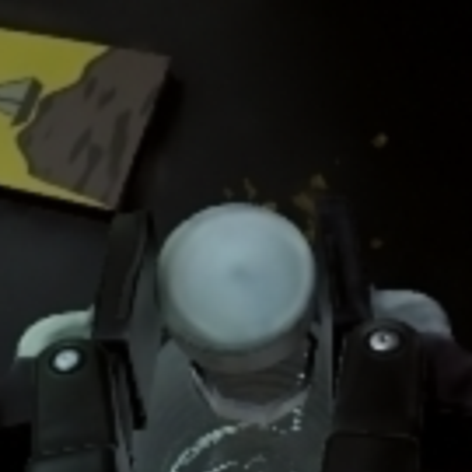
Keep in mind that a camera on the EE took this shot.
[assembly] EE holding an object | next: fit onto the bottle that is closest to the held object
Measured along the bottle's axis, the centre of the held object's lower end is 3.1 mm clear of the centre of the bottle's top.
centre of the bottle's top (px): x=254, y=352
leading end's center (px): x=239, y=299
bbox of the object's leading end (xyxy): [162, 229, 317, 373]
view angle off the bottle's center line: 21.1 degrees
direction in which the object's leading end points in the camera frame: [0.16, 0.44, 0.89]
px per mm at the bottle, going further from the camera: 5.0
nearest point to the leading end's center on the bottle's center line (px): x=254, y=346
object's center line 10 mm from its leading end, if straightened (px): x=238, y=275
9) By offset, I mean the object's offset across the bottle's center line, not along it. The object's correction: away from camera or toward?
Toward the camera.
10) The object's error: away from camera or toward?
Away from the camera.
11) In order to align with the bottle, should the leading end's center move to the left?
no
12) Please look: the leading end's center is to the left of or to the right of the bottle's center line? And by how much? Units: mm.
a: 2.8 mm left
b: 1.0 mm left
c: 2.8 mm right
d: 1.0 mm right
a
